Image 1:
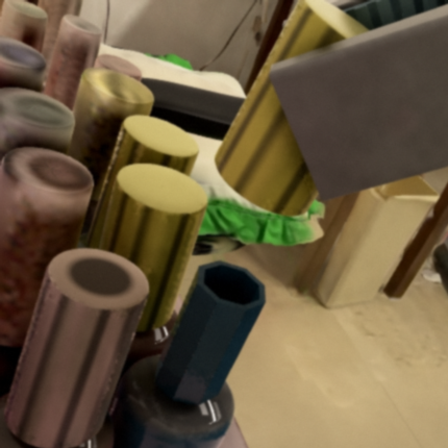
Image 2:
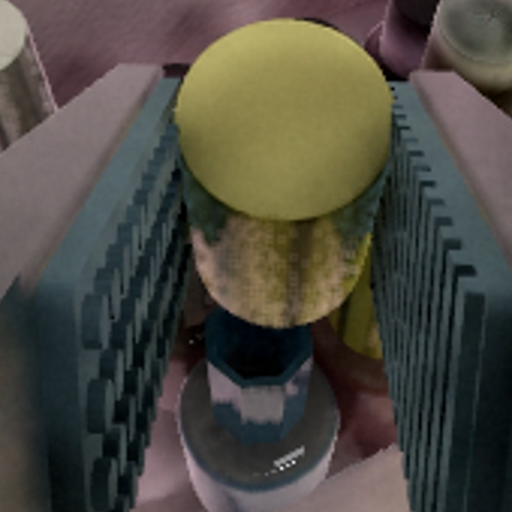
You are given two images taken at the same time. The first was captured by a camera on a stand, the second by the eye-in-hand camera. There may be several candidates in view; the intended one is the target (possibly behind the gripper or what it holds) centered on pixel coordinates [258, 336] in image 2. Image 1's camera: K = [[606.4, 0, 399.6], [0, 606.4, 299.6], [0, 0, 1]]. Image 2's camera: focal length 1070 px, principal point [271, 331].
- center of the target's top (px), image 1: [232, 284]
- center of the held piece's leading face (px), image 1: [262, 183]
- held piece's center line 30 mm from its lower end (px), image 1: [339, 54]
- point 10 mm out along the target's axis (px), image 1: [249, 249]
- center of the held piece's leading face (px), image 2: [279, 246]
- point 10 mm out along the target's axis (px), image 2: [258, 310]
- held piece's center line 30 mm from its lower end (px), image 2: [284, 139]
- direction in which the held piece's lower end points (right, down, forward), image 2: [-0.01, 0.26, 0.96]
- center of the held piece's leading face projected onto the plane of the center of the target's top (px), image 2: [276, 318]
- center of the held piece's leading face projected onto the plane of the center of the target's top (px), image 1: [221, 273]
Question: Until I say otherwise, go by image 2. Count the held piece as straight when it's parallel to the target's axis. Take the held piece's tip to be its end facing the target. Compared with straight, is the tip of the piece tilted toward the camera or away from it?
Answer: The tip is tilted 5° away from the camera.
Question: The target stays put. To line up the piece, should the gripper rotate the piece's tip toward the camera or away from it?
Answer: Rotate the tip 5° toward the camera.
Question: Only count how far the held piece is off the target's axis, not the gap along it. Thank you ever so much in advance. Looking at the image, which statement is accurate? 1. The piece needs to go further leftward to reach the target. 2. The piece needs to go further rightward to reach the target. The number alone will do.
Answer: 1
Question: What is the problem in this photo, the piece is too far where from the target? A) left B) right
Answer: B
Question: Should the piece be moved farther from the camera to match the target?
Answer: No
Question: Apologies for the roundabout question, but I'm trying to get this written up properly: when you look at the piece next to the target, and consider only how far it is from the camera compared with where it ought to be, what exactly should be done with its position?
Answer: Move it closer to the camera
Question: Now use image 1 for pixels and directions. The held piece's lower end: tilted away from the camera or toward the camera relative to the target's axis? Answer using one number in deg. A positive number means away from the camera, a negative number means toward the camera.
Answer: 0
